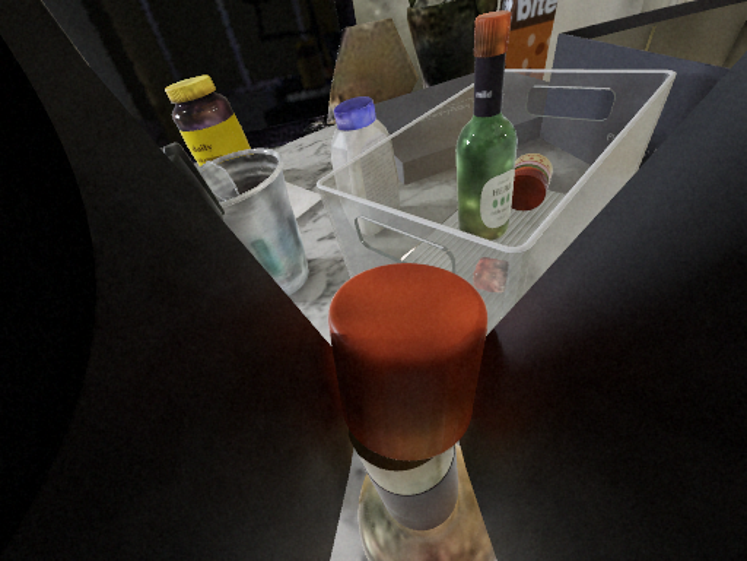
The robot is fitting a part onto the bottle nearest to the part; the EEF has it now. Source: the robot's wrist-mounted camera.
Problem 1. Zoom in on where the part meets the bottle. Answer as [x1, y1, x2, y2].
[200, 220, 520, 540]
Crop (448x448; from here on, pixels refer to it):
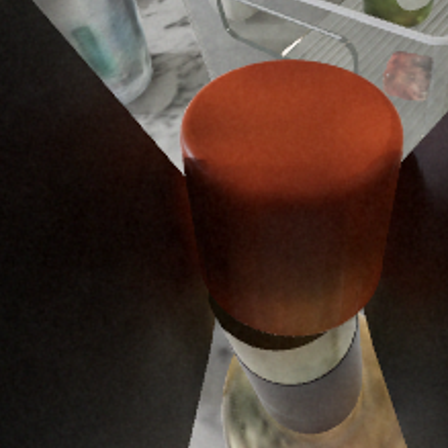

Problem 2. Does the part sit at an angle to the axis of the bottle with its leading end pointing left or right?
left

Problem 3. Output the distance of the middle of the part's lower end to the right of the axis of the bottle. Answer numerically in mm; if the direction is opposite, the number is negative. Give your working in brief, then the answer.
Leading end at (288, 245), bottle at (277, 268)
Gap along the axis ≈ 5.0 mm
Pushed straight on, it lands at (293, 263)
Its miss has a component of 16.6 px right
Scale that way ≈ 7.27 px/mm
Offset = 16.6 / 7.27 = 2.3 mm
=> +2.3

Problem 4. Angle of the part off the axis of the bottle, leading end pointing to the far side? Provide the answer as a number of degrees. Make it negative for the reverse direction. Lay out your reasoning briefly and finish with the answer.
Leading end at (288, 245)
20 mm back along its center line: (290, 126)
If it were straight, that would be at (264, 152)
The difference has a component of 20.4 px to the far side
At about 7.5 px/mm, that's 20.4 / 7.5 = 2.7 mm
Its upper end leans asin(2.7 / 20) = 8° that way, so its leading end points to the near side
=> -8

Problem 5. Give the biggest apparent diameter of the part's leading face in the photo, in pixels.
184

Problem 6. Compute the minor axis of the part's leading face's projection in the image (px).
157

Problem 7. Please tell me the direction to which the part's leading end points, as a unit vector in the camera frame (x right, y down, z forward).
[0.05, 0.83, 0.56]
